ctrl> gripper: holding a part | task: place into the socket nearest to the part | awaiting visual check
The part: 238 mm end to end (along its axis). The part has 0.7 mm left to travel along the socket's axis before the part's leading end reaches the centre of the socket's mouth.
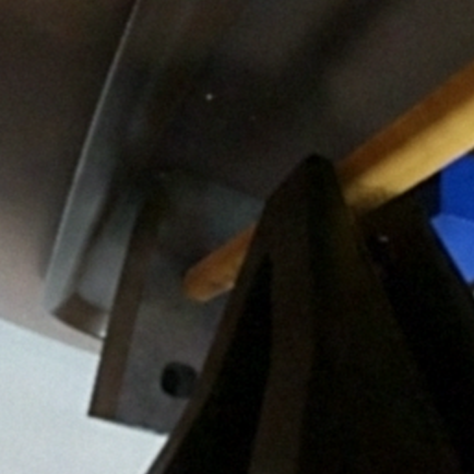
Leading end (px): (196, 286)
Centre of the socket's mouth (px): (200, 273)
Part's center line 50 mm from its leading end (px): (301, 221)
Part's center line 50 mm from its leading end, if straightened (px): (298, 224)
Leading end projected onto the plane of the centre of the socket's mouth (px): (195, 286)
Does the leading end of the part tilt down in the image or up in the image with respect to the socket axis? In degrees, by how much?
Down, 1°
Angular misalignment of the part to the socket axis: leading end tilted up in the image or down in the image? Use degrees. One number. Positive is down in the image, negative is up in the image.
1
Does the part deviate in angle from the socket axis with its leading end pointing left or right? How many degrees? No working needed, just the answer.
0°
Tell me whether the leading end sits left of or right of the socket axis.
Left
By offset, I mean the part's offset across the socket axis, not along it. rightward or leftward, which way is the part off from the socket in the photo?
leftward
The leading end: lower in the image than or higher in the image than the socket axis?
Lower
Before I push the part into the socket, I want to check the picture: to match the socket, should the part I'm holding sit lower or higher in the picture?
higher
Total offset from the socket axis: 3.4 mm
